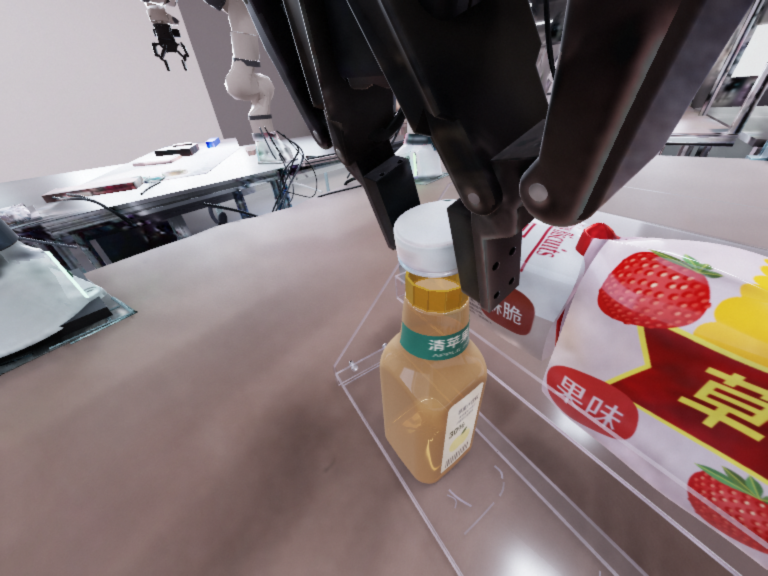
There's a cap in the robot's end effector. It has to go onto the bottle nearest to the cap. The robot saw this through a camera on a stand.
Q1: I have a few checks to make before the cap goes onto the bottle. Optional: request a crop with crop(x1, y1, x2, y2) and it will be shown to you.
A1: crop(380, 180, 510, 310)
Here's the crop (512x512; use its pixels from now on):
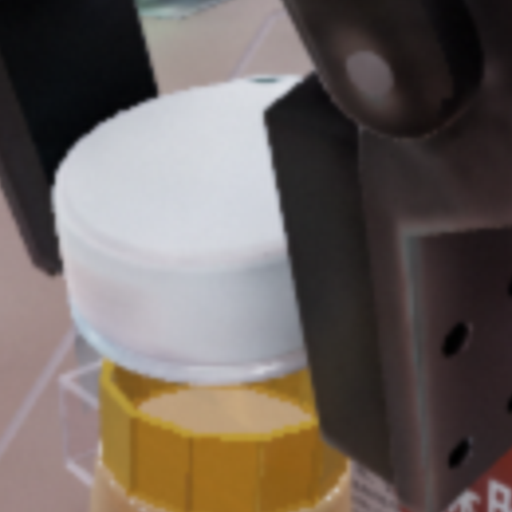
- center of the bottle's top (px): [226, 368]
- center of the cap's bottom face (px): [226, 281]
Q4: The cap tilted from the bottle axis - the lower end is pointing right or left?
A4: right
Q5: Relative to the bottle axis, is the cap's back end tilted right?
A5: no
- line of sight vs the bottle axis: 59°
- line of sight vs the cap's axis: 53°
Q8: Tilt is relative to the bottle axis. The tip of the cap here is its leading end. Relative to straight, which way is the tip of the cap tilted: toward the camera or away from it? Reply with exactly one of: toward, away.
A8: away
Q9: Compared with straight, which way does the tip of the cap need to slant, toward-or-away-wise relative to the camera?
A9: Toward the camera
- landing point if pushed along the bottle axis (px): [221, 366]
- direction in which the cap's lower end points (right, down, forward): [0.19, 0.71, 0.67]
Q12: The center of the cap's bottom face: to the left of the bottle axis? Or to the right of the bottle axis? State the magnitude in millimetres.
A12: left, 0.7 mm
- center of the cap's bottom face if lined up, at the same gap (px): [231, 282]
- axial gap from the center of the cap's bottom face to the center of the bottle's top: 12.3 mm
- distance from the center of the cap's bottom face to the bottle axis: 0.8 mm
